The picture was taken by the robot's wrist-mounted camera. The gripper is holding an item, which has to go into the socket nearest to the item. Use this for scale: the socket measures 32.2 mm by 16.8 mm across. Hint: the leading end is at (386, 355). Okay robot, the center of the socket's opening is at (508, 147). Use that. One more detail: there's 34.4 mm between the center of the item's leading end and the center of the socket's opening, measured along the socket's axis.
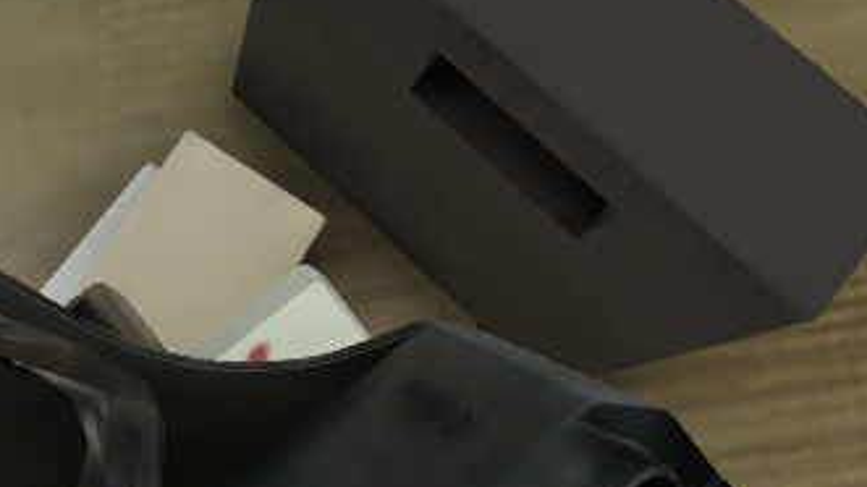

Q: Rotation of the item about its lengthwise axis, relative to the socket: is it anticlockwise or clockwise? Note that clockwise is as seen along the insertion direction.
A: Clockwise

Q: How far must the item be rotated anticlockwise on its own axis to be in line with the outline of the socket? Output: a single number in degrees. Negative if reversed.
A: 11

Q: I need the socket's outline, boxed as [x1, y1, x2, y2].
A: [409, 49, 621, 240]

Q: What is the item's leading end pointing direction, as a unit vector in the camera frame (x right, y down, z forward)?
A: [0.77, -0.63, 0.10]

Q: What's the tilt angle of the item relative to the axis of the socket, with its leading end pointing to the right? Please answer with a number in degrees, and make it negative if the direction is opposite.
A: 7

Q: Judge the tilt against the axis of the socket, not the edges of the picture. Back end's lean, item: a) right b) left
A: b

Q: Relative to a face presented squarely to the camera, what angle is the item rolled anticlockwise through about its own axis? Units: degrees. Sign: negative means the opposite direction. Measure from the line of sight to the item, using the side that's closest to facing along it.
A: -14

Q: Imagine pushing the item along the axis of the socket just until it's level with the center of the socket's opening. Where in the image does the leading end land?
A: (552, 167)

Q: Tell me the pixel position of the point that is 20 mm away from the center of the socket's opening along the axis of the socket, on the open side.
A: (416, 249)

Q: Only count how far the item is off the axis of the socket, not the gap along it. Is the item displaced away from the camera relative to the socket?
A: No

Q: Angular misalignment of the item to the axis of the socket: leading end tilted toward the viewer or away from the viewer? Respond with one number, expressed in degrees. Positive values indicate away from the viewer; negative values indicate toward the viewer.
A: -11

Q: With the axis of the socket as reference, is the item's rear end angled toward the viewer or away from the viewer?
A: Away

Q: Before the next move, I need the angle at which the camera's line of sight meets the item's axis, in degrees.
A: 88 degrees

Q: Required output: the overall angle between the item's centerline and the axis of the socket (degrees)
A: 13 degrees
